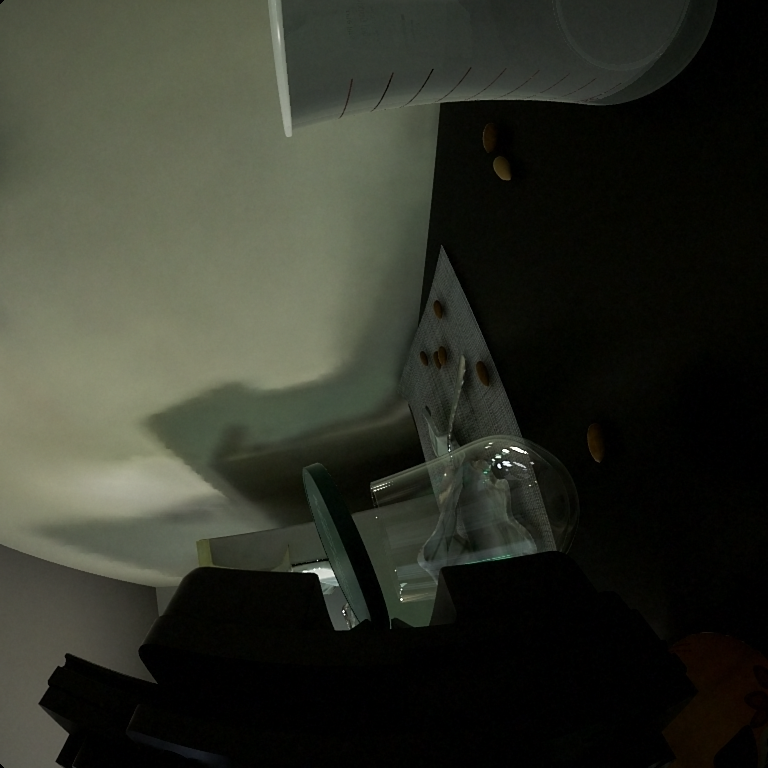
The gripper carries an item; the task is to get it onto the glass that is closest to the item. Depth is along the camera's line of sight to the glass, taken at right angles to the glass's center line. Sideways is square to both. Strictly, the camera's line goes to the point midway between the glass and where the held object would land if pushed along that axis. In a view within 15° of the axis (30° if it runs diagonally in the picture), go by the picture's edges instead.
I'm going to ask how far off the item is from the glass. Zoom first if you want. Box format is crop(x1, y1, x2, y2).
crop(250, 380, 560, 690)
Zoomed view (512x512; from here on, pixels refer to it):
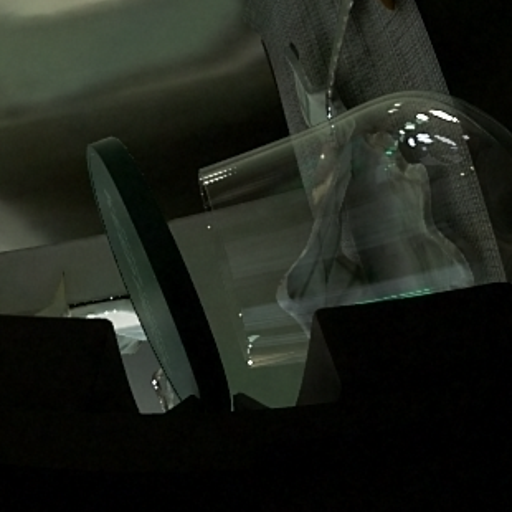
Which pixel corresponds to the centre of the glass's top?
(222, 269)
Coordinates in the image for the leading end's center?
(162, 281)
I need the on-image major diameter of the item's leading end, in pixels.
306
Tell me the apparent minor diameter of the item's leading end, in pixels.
45
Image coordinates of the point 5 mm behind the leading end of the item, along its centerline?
(145, 287)
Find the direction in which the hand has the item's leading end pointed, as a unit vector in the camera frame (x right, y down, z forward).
[0.90, -0.25, 0.37]
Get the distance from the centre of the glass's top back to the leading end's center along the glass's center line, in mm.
18.6
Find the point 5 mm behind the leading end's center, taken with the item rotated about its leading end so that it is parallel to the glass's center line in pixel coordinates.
(145, 285)
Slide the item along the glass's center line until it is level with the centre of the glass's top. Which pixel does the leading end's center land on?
(226, 266)
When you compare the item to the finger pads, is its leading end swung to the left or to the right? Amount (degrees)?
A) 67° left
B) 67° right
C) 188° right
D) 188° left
B
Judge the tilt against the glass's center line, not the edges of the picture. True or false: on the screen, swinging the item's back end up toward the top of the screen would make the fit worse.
False
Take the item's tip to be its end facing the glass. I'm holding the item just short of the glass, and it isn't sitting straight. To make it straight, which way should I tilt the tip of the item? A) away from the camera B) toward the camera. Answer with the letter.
B
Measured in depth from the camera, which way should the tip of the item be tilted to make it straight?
Toward the camera
